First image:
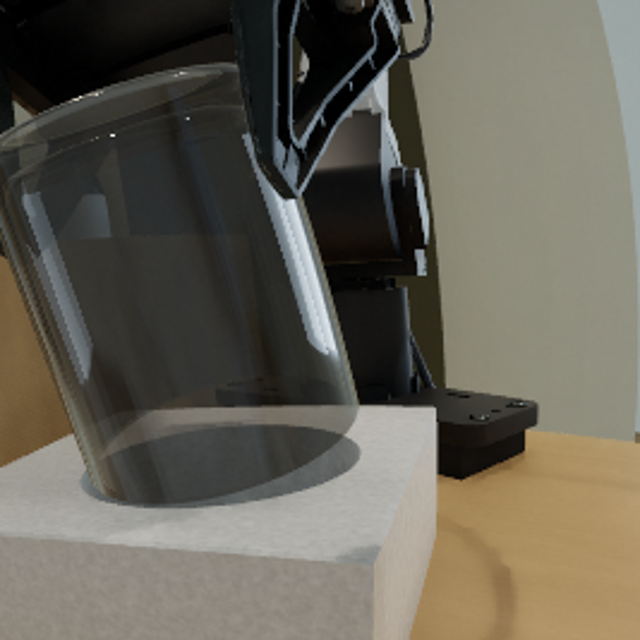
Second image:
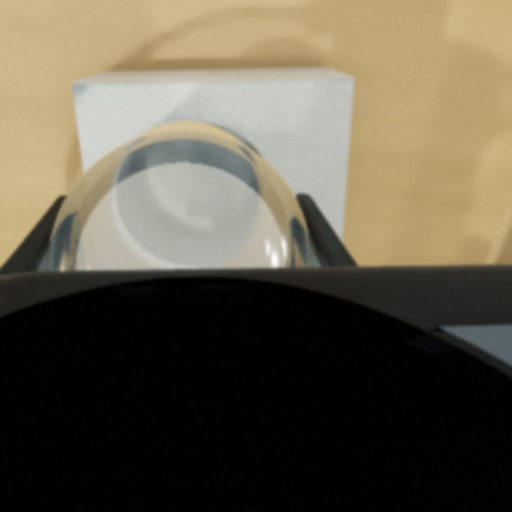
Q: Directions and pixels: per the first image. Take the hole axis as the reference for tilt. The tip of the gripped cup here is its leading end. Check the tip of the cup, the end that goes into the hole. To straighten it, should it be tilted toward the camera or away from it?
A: Toward the camera
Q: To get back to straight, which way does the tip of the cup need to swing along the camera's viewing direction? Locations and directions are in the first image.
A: Toward the camera
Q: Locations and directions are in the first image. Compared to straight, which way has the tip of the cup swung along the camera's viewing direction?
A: Away from the camera
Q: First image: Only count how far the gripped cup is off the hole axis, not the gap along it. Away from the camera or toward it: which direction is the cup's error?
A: Toward the camera.
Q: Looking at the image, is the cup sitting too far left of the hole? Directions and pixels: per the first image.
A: No
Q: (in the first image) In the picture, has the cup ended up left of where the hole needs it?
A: No
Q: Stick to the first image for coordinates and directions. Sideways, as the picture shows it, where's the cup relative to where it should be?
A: Too far right
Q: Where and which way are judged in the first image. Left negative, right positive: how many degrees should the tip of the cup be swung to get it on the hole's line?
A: -9°
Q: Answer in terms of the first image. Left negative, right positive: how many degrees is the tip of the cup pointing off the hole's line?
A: 9°
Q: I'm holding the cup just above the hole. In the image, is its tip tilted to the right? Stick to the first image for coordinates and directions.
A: Yes
